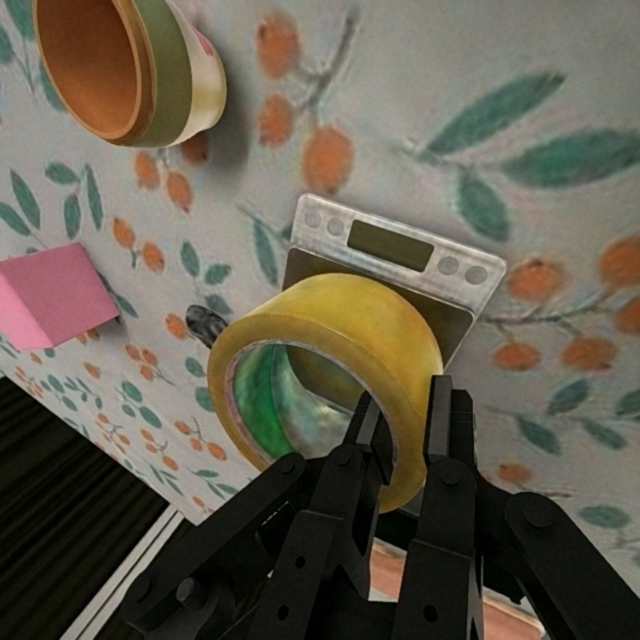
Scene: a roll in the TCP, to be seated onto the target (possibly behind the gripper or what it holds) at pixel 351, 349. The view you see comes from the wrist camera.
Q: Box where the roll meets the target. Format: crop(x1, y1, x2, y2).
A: crop(190, 170, 540, 520)
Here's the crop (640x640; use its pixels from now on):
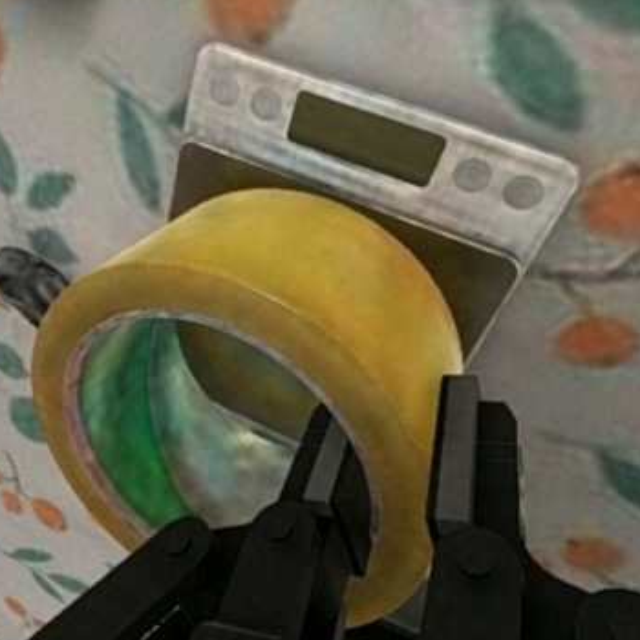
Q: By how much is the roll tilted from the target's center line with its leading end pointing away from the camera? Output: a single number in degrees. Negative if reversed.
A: 2.5
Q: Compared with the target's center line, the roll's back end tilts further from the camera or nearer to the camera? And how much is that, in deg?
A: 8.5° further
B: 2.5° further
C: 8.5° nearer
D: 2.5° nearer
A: D
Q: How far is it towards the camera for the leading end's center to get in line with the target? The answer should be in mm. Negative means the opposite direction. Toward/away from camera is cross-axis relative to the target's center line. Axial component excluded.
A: 1
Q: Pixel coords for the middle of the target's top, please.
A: [294, 328]
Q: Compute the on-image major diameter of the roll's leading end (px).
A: 341 px
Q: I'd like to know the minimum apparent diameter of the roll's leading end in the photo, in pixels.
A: 267 px
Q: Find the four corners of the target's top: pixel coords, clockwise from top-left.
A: [179, 132], [531, 263], [389, 487], [142, 369]
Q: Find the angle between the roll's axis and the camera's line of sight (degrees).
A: 38.6°
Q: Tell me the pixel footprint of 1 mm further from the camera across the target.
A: 2.4
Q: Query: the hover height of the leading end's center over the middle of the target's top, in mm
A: 11 mm
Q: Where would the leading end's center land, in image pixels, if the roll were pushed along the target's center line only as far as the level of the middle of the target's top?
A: [294, 329]
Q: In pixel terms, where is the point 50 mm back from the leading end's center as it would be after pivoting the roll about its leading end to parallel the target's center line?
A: [217, 473]
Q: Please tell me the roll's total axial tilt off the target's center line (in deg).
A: 4.6°
